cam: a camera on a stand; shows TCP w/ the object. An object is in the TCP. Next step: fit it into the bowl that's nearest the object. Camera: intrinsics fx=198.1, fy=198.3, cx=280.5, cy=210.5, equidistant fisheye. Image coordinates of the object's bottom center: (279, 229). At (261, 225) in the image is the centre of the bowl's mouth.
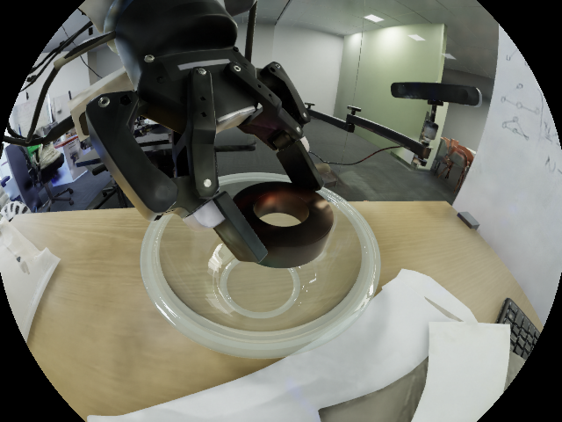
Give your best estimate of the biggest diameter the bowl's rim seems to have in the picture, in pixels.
219 px

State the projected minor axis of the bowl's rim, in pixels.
161 px

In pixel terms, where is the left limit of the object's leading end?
(231, 226)

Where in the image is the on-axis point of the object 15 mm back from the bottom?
(281, 212)

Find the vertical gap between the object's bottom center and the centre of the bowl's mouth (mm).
4.1 mm

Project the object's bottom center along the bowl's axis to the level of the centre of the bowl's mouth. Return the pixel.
(278, 233)

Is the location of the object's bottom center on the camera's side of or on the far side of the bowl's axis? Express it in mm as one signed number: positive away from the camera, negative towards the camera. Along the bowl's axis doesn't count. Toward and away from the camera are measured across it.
-8.1

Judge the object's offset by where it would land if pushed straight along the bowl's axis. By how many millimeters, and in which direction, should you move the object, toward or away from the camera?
8.1 mm away from the camera

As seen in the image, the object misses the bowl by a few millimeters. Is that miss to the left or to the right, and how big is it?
To the right, 12.9 mm

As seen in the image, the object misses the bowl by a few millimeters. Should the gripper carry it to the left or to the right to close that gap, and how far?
To the left, 12.9 mm

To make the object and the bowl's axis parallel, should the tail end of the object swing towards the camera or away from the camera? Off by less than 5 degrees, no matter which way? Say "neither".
neither
